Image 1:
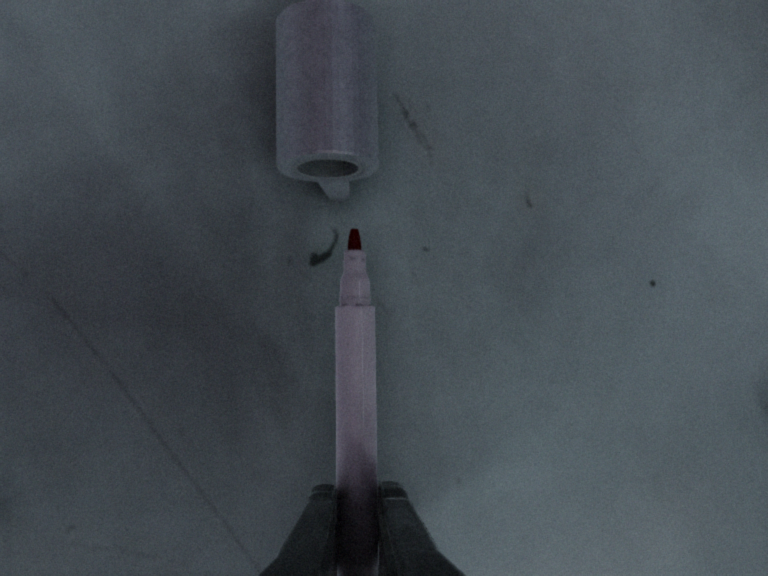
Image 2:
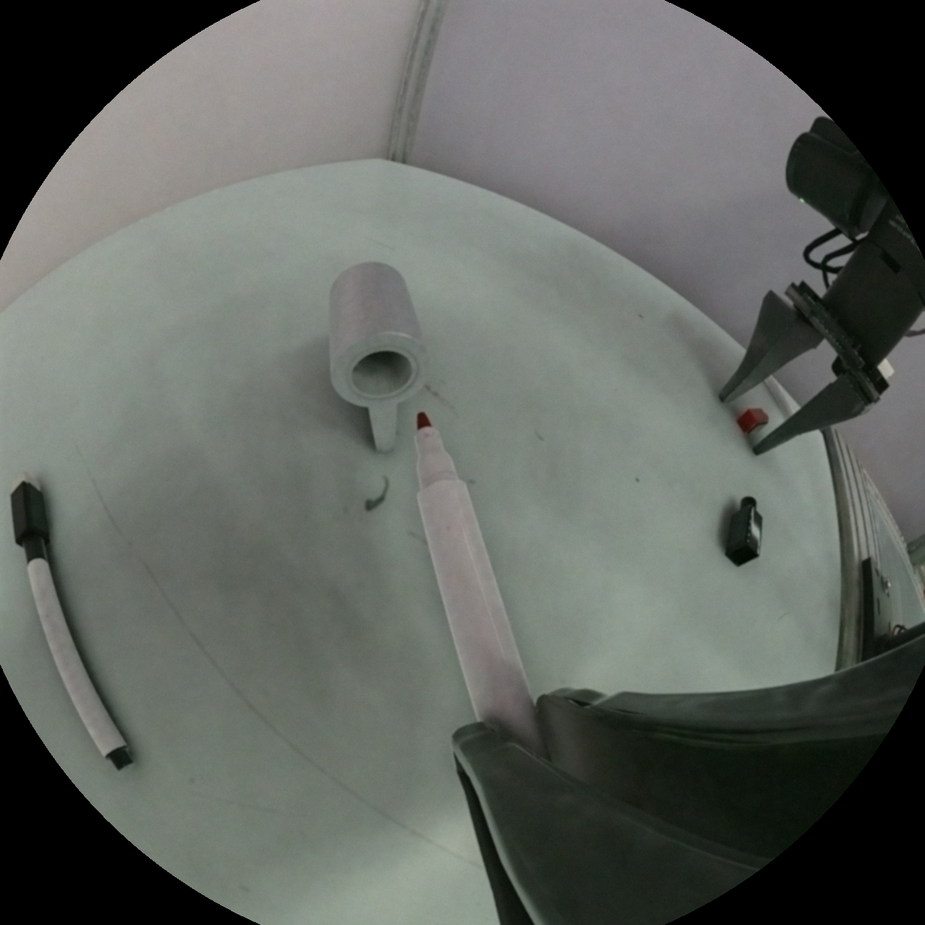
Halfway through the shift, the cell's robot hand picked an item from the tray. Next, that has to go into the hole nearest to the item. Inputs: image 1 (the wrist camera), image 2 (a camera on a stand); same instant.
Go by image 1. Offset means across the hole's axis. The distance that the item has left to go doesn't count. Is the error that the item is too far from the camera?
No
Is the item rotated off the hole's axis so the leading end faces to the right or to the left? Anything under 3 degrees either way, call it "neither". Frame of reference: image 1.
neither
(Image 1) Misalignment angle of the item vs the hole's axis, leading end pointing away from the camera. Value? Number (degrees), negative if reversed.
0
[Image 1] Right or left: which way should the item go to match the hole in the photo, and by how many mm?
Left, 6.0 mm
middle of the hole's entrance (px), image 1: (328, 168)
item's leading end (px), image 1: (354, 228)
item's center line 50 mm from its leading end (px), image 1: (356, 447)
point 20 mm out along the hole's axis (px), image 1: (329, 251)
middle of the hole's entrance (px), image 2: (382, 374)
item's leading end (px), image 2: (420, 413)
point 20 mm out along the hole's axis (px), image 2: (395, 442)
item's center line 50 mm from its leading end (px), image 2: (491, 666)
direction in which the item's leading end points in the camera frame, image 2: [-0.27, -0.84, 0.47]
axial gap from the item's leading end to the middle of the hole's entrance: 15.1 mm
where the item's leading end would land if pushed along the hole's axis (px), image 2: (407, 365)
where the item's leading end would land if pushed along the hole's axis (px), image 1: (353, 165)
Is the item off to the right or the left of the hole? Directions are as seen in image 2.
It's off to the right.
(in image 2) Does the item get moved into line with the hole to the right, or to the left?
left
